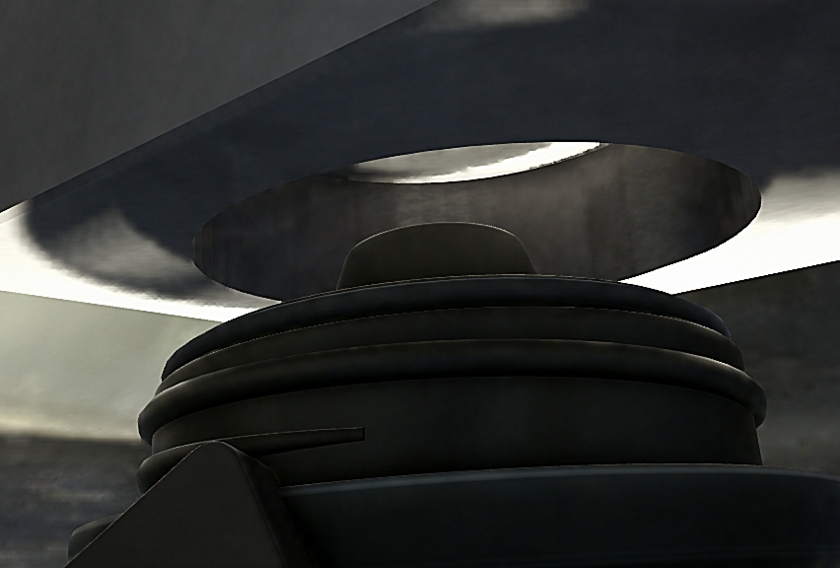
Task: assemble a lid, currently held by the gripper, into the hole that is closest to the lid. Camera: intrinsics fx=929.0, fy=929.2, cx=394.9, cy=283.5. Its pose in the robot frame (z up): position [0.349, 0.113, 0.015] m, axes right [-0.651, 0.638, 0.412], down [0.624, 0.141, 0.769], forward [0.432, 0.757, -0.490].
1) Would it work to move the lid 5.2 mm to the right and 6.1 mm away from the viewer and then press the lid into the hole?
No. Tilt the lid's tail end 6° away from the viewer, pivoting on its leading end. Then make that move, and guide it straight in.
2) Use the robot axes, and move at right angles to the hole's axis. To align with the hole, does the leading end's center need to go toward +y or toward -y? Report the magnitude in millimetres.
+y, 8.0 mm
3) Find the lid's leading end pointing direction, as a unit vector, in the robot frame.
[-0.41, 0.08, -0.91]
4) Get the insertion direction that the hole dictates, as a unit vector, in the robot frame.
[-0.46, 0.00, -0.89]
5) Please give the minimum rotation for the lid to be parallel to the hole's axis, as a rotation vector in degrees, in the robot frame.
[-4, 3, 2]
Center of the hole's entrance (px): [471, 249]
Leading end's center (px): [434, 256]
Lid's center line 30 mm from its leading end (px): [451, 480]
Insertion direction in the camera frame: [-0.07, -0.97, 0.24]
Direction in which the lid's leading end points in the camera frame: [-0.06, -0.94, 0.33]
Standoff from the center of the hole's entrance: 2.2 mm
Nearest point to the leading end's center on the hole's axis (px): [472, 264]
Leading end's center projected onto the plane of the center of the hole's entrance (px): [433, 240]
